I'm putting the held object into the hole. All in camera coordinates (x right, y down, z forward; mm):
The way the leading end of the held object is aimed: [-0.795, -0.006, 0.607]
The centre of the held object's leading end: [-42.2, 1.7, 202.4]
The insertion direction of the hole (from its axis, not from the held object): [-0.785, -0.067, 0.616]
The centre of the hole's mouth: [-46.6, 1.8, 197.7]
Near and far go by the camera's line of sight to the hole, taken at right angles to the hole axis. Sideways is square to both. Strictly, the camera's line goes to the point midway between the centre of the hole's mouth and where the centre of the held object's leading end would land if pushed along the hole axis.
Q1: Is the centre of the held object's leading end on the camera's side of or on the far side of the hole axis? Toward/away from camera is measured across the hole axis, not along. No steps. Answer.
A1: Far side
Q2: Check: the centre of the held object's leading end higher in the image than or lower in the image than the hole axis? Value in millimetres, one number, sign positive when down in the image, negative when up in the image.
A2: -1
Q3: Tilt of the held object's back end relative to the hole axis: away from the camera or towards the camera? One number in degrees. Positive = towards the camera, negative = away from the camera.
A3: 0
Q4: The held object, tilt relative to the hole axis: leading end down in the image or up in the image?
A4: Down
